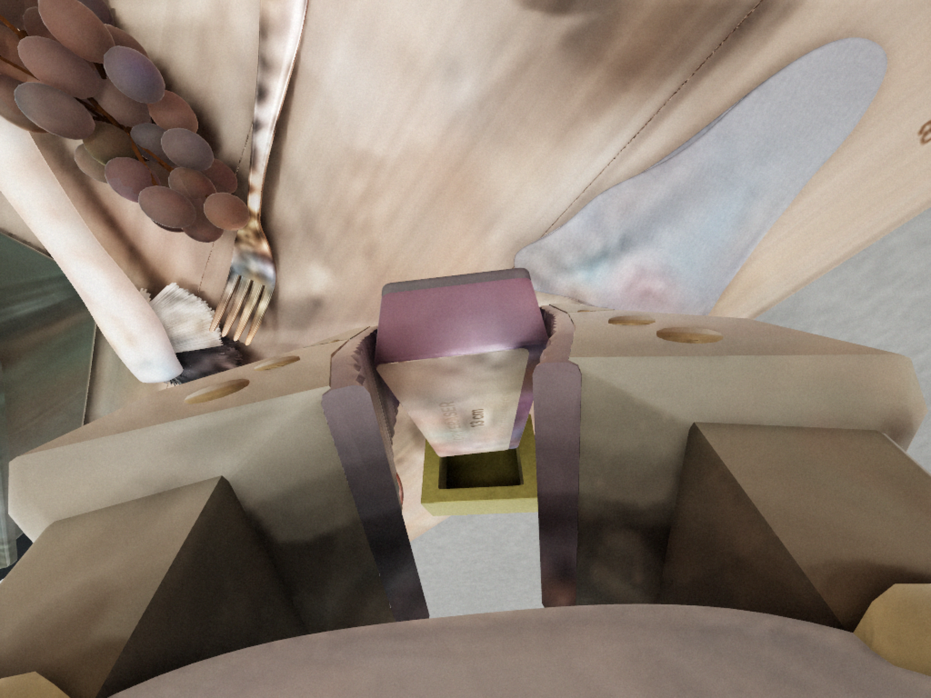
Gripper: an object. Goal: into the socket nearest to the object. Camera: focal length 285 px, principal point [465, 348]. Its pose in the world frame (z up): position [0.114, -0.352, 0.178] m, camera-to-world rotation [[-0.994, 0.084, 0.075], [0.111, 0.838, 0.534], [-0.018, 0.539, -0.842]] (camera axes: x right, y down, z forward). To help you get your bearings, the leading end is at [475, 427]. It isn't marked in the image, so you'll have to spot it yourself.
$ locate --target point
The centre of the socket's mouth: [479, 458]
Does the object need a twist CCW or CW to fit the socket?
It needs a 3° twist CW.
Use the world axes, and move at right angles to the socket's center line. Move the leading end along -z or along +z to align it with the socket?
+z
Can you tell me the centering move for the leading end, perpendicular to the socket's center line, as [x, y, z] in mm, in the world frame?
[-0.9, 4.7, 15.5]
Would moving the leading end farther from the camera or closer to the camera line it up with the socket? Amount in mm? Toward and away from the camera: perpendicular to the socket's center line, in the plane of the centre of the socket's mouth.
closer, 16 mm
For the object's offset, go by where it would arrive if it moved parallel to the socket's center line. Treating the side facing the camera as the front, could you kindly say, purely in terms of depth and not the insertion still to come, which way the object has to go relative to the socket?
Toward the front
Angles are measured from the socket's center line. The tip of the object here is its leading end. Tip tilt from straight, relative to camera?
8° away from the camera.
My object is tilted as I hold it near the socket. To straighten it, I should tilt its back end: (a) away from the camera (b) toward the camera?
a
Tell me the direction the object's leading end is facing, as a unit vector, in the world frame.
[0.03, 0.91, -0.42]
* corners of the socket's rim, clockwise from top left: [440, 435], [516, 430], [524, 485], [438, 489]
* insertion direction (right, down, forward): [0.11, 0.64, 0.76]
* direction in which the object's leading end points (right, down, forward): [0.07, 0.53, 0.84]
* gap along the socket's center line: 14 mm
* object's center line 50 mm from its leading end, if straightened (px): [468, 389]
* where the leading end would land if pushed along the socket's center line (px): [477, 436]
